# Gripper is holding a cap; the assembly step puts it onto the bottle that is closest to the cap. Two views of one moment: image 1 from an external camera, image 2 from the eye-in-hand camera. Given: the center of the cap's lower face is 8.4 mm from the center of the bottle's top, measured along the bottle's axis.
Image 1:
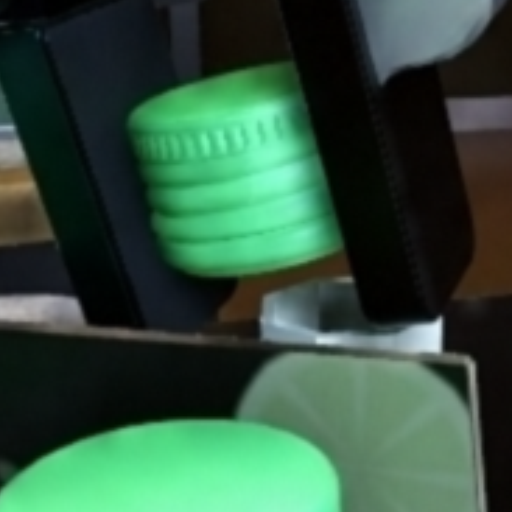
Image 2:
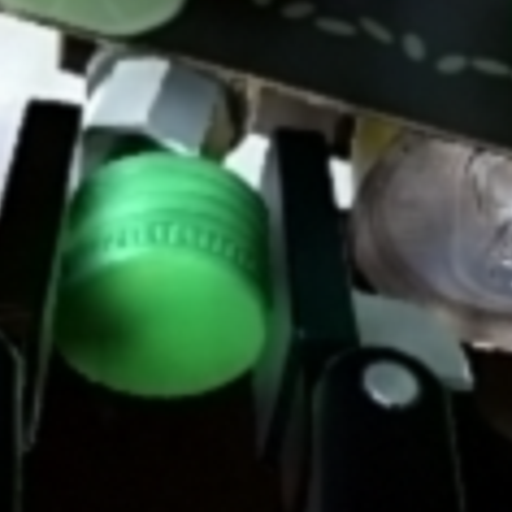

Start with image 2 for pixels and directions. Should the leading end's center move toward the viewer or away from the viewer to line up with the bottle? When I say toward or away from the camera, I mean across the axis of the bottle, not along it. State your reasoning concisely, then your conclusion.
Image 2: leading end at (167, 223), bottle at (136, 178)
Image 1: leading end at (287, 235), bottle at (350, 305)
Let g be the gap along the axis, d the offset away from image 2's camera, and s the offset to the right in image 2
s ≈ 5.7 mm
In image 2 it looks 3.7 mm out along the axis: 0.74 g + 0.68 d - 0.02 s = 3.7
In image 1 it looks 7.7 mm out along the axis: 0.94 g + 0.3 d + 0.16 s = 7.7
Solving: g = 8.3 mm, d = -3.4 mm
=> away
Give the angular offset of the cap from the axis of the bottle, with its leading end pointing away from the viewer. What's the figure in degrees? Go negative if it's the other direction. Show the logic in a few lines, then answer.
Leading end at (167, 223)
10 mm back along its center line: (164, 284)
If it were straight, that would be at (145, 285)
The difference has a component of 5.8 px toward the viewer
At about 5.35 px/mm, that's 5.8 / 5.35 = 1.1 mm
Its tail end leans asin(1.1 / 10) = 6° that way, so its leading end points away from the viewer
=> +6
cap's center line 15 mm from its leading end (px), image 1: (252, 104)
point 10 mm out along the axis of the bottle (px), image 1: (350, 219)
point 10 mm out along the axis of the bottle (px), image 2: (113, 233)
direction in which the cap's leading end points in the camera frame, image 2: [-0.03, -0.60, 0.80]
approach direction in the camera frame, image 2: [0.20, -0.62, 0.76]
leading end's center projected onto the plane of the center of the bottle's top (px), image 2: (184, 177)
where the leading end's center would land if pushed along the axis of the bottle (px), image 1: (288, 308)
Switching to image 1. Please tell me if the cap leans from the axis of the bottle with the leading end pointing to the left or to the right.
right
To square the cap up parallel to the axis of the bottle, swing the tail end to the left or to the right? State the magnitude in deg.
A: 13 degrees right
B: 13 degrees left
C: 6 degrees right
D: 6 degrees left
A
